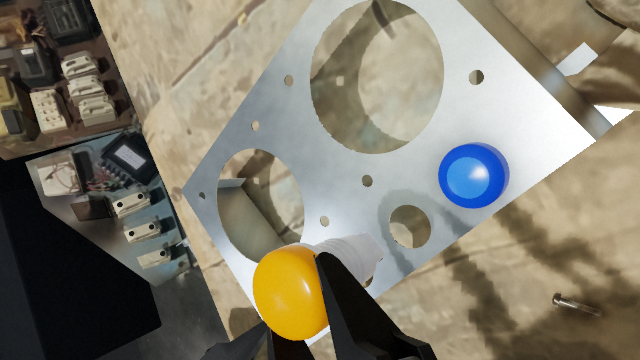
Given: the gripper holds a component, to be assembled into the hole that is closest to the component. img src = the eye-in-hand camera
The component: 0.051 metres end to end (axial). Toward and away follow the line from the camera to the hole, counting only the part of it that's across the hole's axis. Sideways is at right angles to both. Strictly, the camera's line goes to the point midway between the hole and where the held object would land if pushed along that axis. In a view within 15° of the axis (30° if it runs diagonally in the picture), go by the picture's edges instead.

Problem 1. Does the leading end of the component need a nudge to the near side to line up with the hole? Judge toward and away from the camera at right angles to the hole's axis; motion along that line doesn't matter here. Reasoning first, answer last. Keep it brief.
Leading end at [366, 251], hole at [409, 226]
Gap along the axis ≈ 49.5 mm
Pushed straight in, it lands at [416, 221]
Its miss has a component of 9.5 px to the near side
Scale that way ≈ 1.9 px/mm
Offset = 9.5 / 1.9 = 5.0 mm
Final answer: no
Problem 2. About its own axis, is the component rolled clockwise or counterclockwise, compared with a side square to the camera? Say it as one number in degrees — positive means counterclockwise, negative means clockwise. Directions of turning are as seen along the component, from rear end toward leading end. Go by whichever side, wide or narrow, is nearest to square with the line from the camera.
11
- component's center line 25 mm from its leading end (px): [329, 272]
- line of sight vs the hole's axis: 28°
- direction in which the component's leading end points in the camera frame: [0.58, -0.14, 0.80]
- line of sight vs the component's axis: 34°
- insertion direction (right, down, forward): [0.57, -0.15, 0.81]
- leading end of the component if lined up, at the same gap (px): [358, 257]
